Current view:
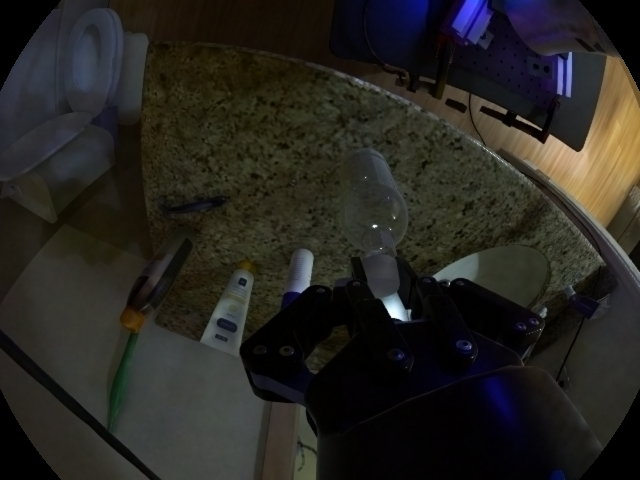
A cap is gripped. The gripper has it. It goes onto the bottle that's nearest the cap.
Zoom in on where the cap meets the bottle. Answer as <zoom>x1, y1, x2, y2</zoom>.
<zoom>330, 200, 430, 300</zoom>
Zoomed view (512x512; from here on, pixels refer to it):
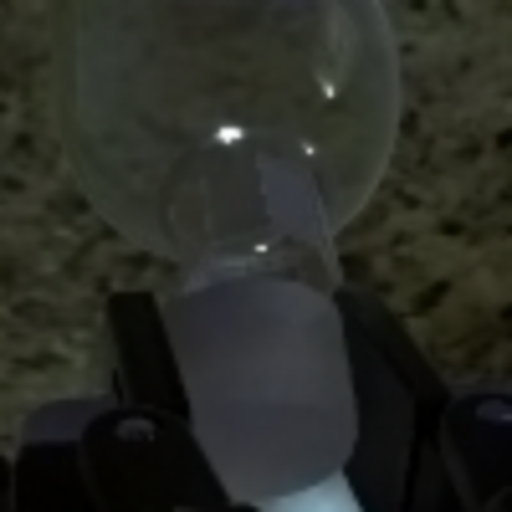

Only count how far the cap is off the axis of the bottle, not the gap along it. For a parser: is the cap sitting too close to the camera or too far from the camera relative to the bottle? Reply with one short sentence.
It is too far from the camera.

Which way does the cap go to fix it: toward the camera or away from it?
Toward the camera, 3.9 mm.

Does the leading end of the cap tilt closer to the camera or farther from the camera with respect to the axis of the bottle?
Closer

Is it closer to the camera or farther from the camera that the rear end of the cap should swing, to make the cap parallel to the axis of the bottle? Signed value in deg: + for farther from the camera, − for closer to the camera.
-9

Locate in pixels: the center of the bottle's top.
[264, 285]

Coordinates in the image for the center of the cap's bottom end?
[243, 339]

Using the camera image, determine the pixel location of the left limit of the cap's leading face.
[144, 354]

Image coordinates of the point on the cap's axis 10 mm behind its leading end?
[251, 400]

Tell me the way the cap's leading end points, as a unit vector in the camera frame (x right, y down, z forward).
[0.03, -0.75, 0.66]

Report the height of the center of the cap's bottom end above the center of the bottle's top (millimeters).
5.6

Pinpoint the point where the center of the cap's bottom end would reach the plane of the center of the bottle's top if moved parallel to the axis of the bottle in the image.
[238, 310]

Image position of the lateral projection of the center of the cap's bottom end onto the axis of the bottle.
[269, 314]

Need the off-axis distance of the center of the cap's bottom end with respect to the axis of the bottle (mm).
5.7
